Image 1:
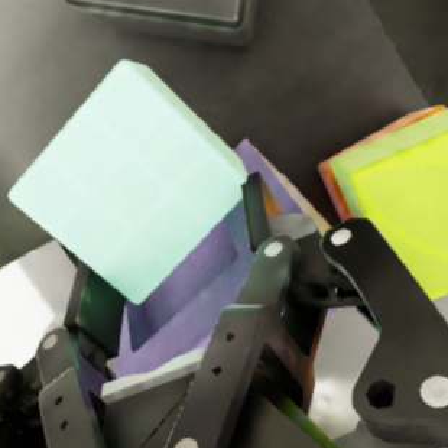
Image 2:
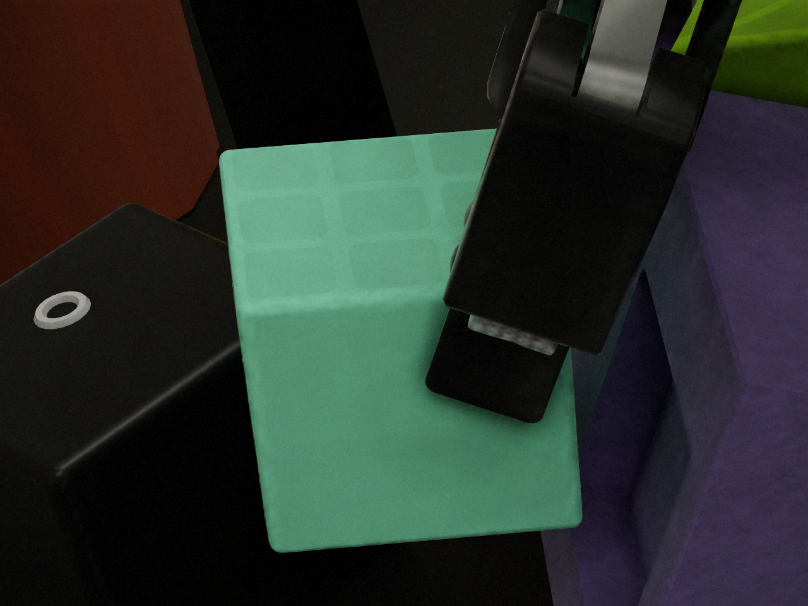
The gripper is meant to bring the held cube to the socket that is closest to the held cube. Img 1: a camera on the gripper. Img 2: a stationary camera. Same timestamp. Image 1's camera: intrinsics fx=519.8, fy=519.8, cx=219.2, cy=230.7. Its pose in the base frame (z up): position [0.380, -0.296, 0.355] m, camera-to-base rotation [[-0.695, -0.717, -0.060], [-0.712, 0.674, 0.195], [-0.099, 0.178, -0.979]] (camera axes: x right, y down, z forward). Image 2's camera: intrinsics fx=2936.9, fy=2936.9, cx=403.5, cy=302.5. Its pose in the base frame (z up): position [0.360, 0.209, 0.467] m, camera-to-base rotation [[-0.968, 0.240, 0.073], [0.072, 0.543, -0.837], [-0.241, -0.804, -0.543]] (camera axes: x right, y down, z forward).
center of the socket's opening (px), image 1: [173, 267]
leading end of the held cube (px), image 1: [196, 228]
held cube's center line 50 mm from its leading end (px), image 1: [97, 140]
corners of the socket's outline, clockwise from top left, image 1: [122, 276], [209, 192], [240, 256], [131, 355]
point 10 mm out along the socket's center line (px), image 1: [157, 255]
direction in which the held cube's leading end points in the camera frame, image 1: [0.73, 0.65, 0.20]
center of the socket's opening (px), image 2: [623, 477]
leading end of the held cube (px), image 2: [552, 322]
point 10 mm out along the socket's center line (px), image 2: [571, 469]
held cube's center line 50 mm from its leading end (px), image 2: [289, 358]
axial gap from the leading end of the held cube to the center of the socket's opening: 15.2 mm
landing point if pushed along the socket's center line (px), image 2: [628, 335]
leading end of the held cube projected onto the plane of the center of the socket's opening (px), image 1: [221, 248]
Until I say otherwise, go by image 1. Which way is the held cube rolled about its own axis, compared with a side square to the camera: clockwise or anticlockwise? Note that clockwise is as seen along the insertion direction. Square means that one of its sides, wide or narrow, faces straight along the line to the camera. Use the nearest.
clockwise
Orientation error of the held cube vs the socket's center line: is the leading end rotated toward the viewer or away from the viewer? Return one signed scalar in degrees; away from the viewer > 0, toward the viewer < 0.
-19
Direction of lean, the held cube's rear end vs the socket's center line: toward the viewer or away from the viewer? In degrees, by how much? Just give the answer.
away, 19°
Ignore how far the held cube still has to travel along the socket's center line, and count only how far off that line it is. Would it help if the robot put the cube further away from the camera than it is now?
Yes
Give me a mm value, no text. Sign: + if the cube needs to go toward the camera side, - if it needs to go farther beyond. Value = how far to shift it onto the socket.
-22.3
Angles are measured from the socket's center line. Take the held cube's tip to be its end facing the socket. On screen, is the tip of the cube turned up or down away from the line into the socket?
down
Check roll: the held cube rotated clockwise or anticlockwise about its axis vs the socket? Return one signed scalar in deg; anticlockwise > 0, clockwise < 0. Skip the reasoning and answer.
2
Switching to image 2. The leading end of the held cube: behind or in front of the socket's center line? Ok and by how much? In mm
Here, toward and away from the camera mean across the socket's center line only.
behind, 12.2 mm
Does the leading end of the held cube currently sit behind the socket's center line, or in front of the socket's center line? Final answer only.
behind
